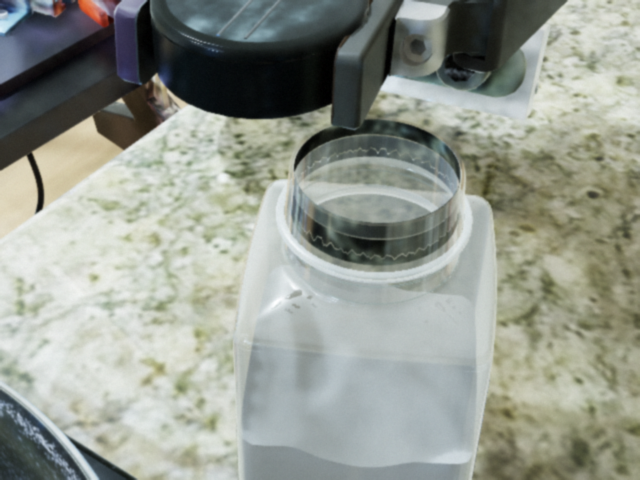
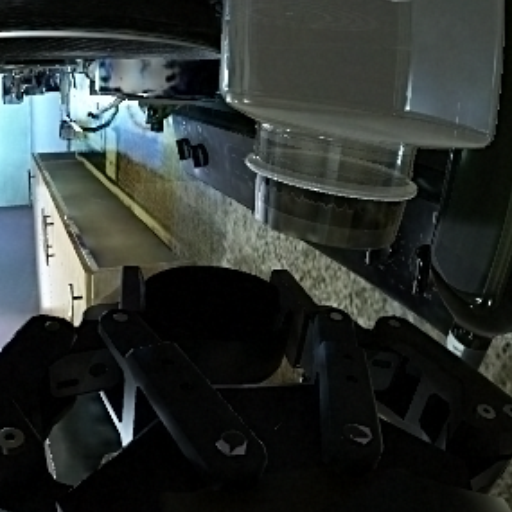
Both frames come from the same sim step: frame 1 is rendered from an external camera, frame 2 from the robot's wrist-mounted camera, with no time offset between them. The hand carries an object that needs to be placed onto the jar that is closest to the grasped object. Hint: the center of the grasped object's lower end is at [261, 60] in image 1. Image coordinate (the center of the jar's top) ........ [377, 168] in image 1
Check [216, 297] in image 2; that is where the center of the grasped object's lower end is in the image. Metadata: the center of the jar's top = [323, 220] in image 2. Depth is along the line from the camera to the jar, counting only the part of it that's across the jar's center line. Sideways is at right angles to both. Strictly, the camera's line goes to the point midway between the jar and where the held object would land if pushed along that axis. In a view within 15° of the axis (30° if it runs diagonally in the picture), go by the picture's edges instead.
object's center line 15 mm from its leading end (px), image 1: [260, 9]
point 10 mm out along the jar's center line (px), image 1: [379, 139]
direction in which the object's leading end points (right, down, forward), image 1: [-0.01, 0.76, 0.65]
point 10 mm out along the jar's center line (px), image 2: [318, 249]
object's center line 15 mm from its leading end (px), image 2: [211, 334]
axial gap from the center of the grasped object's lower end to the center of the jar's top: 30.8 mm
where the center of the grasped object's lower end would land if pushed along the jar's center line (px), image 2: [227, 211]
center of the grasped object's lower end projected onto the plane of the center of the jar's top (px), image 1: [262, 154]
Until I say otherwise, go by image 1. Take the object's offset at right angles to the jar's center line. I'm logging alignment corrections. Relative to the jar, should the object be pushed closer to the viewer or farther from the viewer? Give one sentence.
It should be pushed closer to the viewer.
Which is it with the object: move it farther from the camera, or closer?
Move it closer to the camera, 5.1 mm.
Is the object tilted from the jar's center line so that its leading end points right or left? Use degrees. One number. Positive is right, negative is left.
0
